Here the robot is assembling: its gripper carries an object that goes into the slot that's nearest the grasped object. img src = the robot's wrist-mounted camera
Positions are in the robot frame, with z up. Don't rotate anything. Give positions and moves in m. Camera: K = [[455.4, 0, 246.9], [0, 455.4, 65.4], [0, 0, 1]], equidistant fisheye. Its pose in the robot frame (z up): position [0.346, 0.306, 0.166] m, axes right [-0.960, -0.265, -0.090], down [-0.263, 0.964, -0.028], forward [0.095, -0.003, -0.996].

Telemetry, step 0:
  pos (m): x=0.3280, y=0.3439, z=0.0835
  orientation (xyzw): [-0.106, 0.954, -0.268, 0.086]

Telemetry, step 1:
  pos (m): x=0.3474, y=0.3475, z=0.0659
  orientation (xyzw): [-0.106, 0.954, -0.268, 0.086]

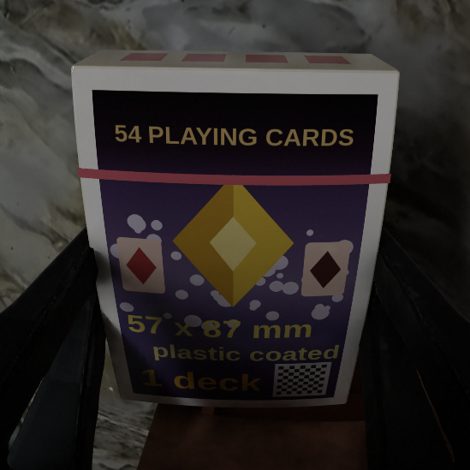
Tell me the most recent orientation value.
[-0.106, 0.954, -0.268, 0.086]
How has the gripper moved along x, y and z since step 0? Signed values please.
x=0.0194, y=0.0036, z=-0.0176
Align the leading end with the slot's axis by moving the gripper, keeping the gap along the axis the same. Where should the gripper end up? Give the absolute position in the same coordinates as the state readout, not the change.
x=0.3237, y=0.3405, z=0.0628
